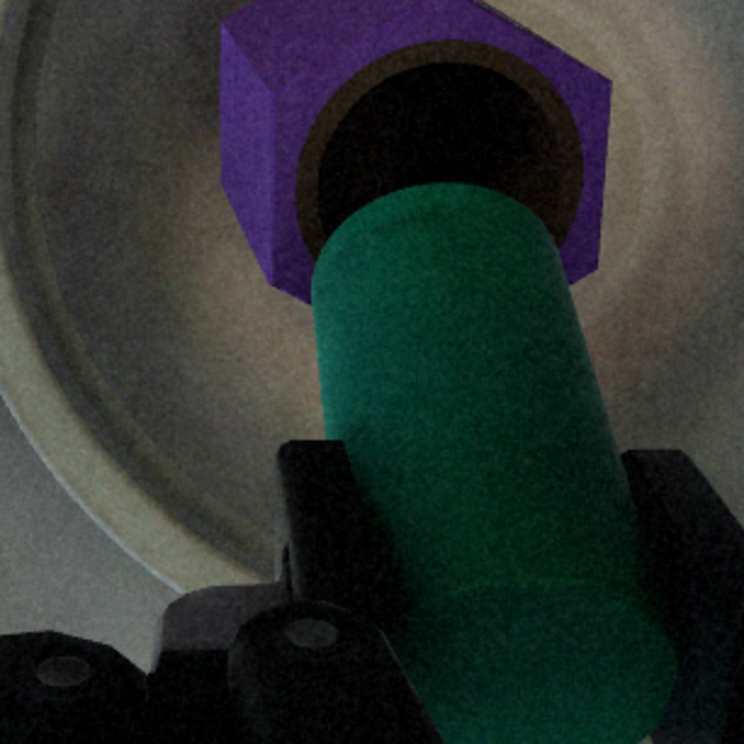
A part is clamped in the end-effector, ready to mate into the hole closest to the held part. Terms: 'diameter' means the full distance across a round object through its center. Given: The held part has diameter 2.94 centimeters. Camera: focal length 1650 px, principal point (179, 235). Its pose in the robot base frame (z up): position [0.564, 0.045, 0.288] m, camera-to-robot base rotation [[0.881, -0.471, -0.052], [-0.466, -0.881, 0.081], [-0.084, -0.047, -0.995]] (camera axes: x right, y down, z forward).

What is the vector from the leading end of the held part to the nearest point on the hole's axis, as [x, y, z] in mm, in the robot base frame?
[6.4, 7.0, 3.1]
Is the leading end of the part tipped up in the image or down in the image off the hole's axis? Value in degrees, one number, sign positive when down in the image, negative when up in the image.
-18.2
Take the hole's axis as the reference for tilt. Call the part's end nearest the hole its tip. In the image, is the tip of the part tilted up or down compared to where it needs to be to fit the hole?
up
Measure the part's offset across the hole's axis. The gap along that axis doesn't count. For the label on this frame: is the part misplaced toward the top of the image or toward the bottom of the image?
Bottom
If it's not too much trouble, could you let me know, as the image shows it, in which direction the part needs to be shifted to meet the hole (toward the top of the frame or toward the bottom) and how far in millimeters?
Toward the top of the frame, 9.8 mm
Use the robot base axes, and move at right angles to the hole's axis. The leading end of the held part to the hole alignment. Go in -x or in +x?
+x
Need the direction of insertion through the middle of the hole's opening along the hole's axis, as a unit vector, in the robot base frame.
[0.00, 0.40, -0.91]
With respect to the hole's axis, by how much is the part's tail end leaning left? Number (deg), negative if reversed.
6.0
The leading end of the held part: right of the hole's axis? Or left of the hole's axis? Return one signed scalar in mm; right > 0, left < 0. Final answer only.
-2.1
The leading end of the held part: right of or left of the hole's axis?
left
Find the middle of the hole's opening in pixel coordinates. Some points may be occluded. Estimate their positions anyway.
(440, 184)
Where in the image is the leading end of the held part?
(434, 282)
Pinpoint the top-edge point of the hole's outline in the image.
(446, 62)
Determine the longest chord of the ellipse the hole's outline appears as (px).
252 px
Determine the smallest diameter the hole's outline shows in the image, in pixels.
230 px
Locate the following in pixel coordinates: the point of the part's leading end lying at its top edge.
(447, 180)
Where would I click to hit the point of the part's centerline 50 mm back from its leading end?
(501, 612)
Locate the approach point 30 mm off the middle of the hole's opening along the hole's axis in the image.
(515, 267)
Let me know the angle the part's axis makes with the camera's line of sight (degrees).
39.1°
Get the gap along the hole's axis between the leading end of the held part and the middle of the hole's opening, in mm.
7.4 mm
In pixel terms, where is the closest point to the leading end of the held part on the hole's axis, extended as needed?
(457, 203)
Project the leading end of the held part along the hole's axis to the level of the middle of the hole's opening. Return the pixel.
(419, 261)
